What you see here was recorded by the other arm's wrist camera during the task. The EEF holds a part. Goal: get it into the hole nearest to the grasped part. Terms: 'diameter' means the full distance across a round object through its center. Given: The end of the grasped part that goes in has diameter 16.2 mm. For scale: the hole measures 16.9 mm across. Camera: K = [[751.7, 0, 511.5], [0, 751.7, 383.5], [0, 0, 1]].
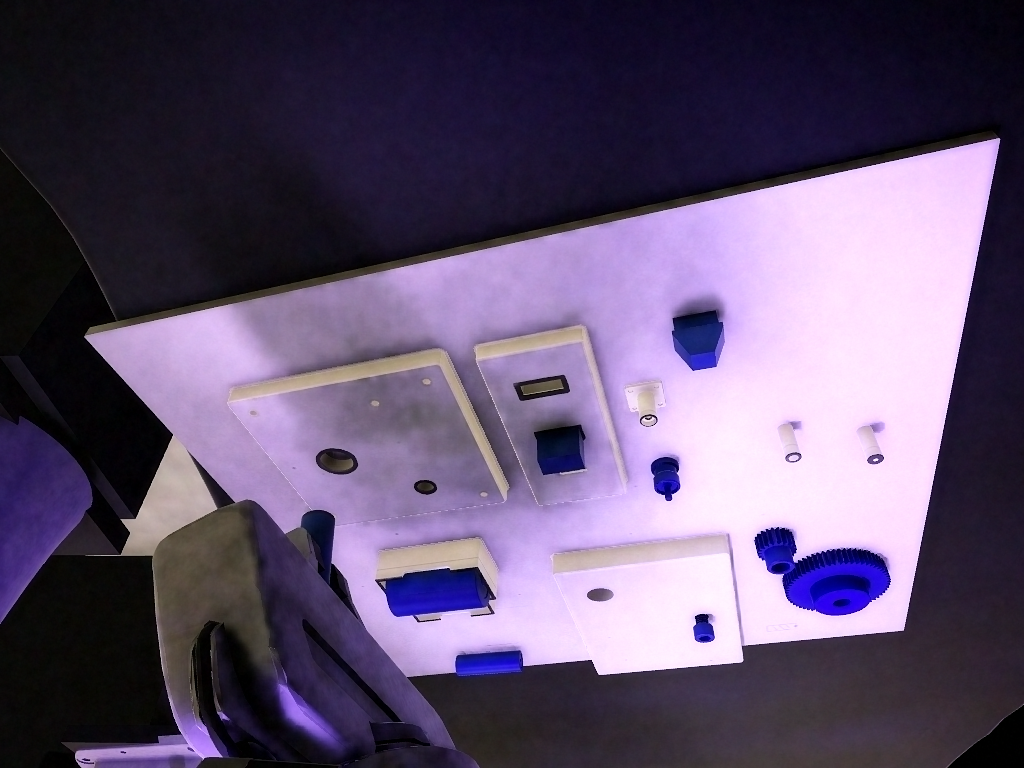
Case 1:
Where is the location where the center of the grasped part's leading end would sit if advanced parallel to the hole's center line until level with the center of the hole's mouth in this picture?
[332, 463]

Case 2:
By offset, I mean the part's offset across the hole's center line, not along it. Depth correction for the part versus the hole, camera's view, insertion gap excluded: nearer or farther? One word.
nearer

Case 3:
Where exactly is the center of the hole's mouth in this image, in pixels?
[336, 461]

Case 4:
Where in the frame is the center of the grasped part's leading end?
[318, 519]

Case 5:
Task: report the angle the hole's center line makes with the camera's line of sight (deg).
53°

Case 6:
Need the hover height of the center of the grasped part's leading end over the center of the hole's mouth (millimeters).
34.9 mm

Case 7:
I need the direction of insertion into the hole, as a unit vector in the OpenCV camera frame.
[0.03, -0.72, 0.70]

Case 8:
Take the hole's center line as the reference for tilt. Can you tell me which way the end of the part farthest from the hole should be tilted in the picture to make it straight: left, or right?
Left

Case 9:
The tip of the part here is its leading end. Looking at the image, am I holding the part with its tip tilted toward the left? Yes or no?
Yes

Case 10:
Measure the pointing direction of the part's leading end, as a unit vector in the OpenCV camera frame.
[-0.09, -0.68, 0.73]

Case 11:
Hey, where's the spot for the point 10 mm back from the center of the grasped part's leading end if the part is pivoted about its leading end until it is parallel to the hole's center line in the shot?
[314, 536]

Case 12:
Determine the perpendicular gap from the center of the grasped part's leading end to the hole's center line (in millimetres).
3.0 mm
